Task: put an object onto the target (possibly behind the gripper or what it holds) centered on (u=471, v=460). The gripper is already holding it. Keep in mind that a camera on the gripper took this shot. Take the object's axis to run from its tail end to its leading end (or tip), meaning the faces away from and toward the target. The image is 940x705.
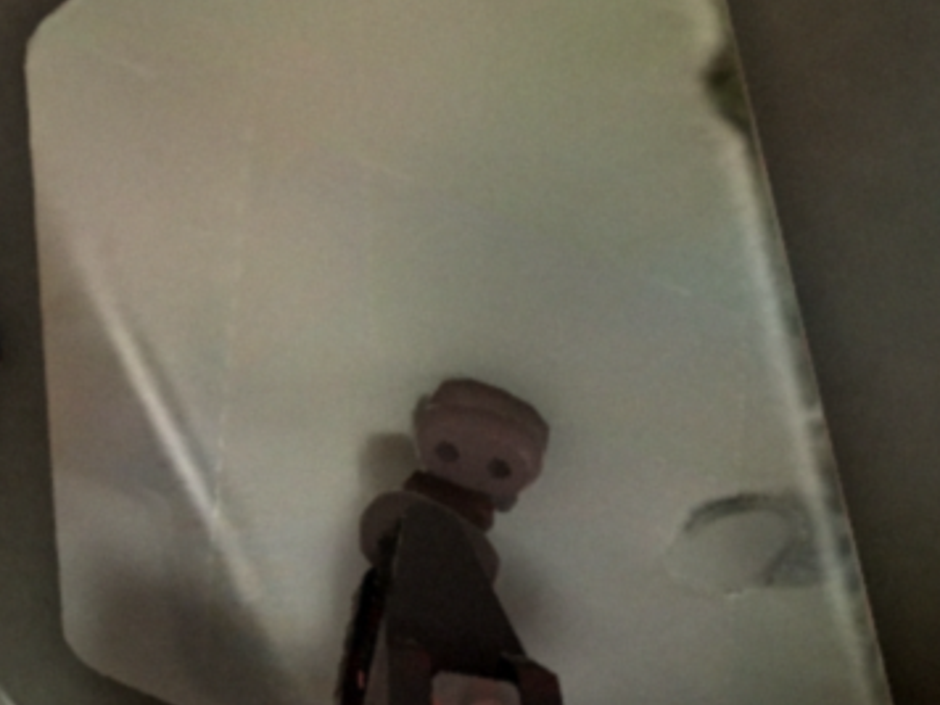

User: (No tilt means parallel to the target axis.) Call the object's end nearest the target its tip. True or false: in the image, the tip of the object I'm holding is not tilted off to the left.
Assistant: True
